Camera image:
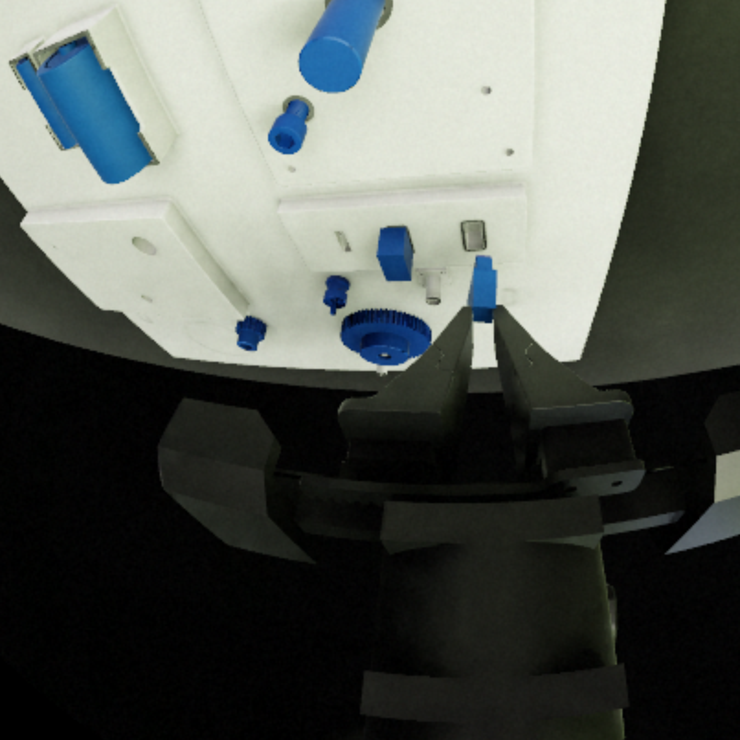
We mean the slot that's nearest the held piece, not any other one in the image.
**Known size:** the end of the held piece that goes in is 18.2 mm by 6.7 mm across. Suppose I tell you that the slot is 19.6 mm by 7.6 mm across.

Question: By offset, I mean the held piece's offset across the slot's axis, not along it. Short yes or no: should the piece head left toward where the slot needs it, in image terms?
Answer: Yes
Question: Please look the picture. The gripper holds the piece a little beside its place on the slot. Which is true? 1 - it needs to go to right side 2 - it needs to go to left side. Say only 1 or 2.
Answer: 2
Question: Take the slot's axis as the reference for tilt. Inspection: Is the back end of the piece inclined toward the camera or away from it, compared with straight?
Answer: The back end is inclined 11.9° toward the camera.
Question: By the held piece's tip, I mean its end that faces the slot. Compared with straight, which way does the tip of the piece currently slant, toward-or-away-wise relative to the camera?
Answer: Away from the camera
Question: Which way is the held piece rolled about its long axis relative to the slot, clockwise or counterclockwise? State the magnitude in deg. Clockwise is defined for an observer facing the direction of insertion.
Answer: Clockwise, 12.4°
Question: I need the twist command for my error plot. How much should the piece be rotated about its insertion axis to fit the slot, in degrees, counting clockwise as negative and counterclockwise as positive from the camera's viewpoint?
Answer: 12.4°
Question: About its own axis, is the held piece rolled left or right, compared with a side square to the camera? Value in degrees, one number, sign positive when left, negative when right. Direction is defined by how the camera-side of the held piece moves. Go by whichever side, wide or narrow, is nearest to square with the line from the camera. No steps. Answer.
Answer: -10.7
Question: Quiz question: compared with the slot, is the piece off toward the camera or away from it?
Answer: Toward it
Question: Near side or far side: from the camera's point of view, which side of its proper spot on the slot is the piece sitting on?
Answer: Near side
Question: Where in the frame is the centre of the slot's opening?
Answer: [473, 236]
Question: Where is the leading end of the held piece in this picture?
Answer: [480, 270]
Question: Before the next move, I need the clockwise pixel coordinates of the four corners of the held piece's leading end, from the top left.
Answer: [476, 254], [491, 256], [484, 285], [470, 284]
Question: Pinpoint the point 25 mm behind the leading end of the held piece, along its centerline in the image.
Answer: [482, 313]
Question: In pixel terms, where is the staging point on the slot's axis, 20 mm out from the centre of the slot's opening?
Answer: [475, 271]
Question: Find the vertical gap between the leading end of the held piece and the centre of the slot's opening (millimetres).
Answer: 22 mm
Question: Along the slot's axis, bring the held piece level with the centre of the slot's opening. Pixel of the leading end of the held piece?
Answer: [478, 232]
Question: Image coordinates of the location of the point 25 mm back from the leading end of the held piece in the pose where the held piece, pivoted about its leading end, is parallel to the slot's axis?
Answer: [482, 320]
